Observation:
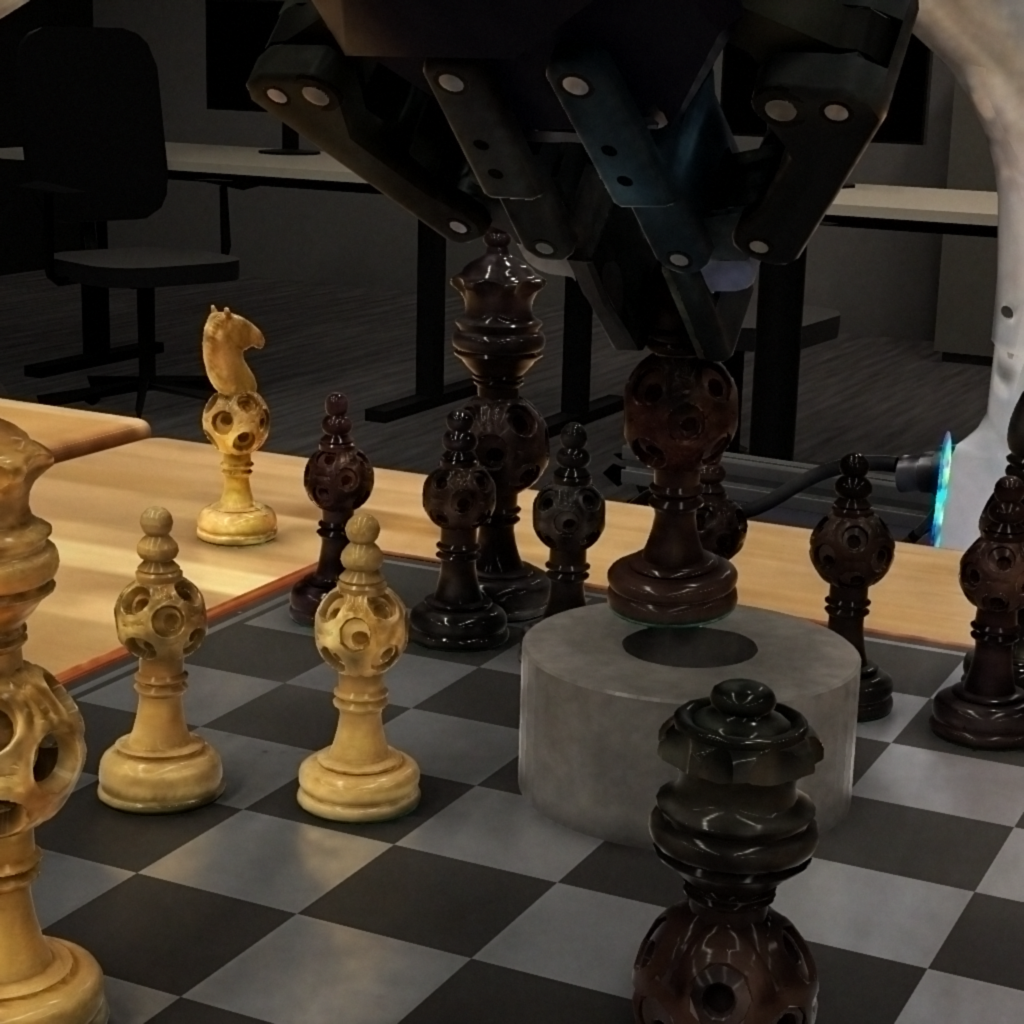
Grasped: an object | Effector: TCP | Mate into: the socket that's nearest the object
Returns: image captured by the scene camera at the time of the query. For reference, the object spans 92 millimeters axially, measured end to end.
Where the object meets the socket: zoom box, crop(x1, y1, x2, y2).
crop(470, 300, 950, 780)
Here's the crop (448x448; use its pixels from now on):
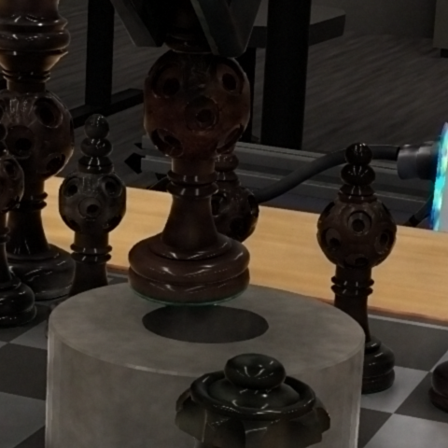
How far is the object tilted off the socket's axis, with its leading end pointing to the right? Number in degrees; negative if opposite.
+0.8
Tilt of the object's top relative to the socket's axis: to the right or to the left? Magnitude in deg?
0.8 degrees left
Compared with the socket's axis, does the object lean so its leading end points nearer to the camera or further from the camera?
Further
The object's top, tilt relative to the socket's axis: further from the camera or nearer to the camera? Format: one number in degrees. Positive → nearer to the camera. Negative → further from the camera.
+2.8
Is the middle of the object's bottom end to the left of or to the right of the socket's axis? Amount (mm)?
5.0 mm left
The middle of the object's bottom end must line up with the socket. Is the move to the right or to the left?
Right
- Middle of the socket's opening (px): (205, 323)
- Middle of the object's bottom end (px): (187, 286)
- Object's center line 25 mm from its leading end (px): (190, 190)
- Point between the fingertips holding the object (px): (201, 17)
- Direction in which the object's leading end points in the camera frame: [-0.01, 0.96, 0.28]
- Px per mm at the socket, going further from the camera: 1.2
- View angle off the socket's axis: 72.4 degrees
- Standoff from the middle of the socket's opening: 9.2 mm
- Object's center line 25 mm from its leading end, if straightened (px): (192, 189)
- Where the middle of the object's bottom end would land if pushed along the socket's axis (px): (186, 321)
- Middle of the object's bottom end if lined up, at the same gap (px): (207, 288)
